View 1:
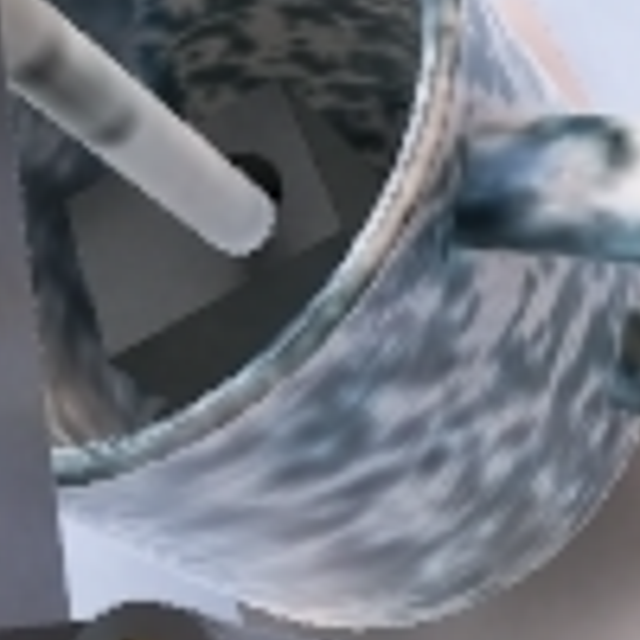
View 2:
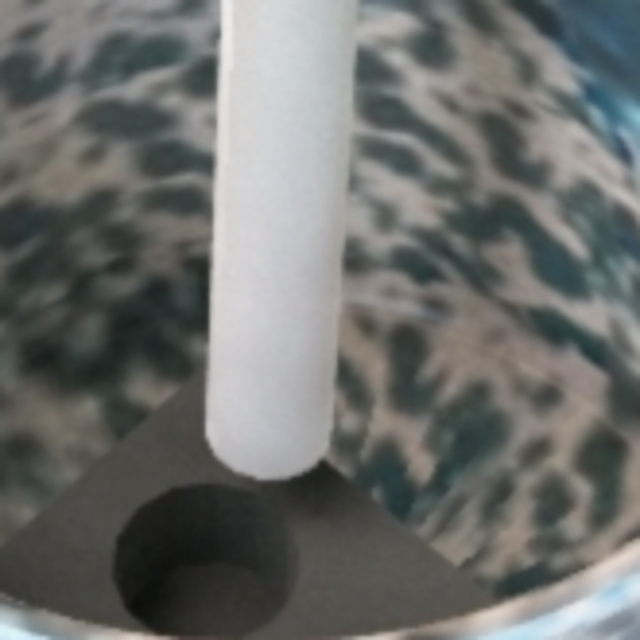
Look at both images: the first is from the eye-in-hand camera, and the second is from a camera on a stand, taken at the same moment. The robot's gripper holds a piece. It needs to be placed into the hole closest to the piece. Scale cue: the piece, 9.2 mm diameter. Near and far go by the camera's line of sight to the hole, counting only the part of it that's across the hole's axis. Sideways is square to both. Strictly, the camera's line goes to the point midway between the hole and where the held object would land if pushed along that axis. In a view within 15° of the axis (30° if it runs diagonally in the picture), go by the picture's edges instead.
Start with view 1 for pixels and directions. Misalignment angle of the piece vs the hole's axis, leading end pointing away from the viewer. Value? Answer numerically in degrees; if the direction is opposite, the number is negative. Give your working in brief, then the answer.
If it were straight, the piece would be seen about 37° from end-on
It's seen about 30° from end-on
Its back end leans 37 - 30 = 7° toward the viewer, so its leading end points away from the viewer
So: 7
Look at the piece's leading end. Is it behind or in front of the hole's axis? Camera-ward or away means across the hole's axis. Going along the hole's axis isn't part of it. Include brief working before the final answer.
View 1: leading end at x=246, y=225, hole at x=237, y=198
View 2: leading end at x=268, y=446, hole at x=205, y=563
Let g be the gap along the axis, d the offset away from view 1's camera, and s the offset downward in view 1
s ≈ 2.0 mm
In view 1 it looks -3.2 mm out along the axis: 0.61 g + 0.79 d - 0.01 s = -3.2
In view 2 it looks 8.3 mm out along the axis: 0.51 g - 0.79 d - 0.34 s = 8.3
Solving: g = 5.2 mm, d = -8.0 mm
So: In front
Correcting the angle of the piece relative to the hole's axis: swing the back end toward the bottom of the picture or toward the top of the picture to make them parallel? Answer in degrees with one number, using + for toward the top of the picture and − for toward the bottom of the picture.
0
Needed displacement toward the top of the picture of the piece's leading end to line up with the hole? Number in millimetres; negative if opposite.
2.0
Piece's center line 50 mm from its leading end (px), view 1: x=64, y=74
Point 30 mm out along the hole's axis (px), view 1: x=124, y=99
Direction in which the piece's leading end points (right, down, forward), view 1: [0.50, 0.43, 0.75]
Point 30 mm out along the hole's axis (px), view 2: x=194, y=342
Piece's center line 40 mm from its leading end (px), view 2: x=286, y=86
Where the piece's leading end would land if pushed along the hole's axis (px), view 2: x=269, y=482
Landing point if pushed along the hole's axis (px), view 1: x=264, y=240
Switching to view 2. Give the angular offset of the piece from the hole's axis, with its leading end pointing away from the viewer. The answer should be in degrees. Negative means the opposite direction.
-6
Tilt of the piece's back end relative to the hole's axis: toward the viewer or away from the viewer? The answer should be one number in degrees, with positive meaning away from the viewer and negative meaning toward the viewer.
6
